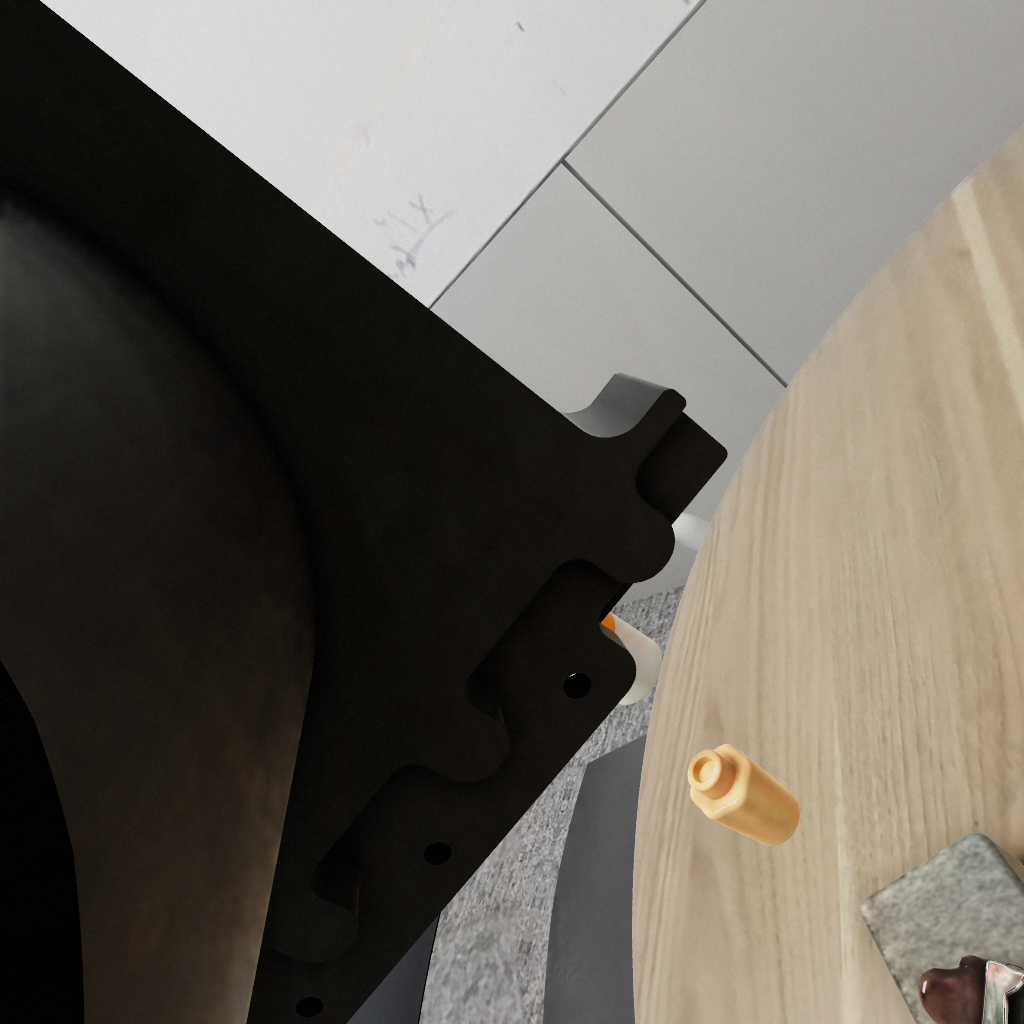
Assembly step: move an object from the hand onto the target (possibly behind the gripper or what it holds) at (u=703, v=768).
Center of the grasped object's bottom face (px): (635, 671)
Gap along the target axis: 29.9 mm
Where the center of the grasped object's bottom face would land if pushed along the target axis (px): (714, 726)
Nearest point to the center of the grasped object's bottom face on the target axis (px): (620, 714)

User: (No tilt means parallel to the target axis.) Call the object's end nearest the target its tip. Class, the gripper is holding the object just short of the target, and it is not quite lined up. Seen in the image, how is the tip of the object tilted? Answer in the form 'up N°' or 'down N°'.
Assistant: up 2.1°

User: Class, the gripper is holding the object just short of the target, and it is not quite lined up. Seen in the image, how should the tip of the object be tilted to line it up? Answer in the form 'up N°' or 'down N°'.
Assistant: down 2.1°

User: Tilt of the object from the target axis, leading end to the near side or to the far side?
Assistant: Far side

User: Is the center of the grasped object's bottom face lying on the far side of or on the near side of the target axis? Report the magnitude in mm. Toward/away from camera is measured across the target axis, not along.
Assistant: 4.1 mm to the far side

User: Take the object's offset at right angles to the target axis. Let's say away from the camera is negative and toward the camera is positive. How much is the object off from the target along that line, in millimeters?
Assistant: -4.1 mm
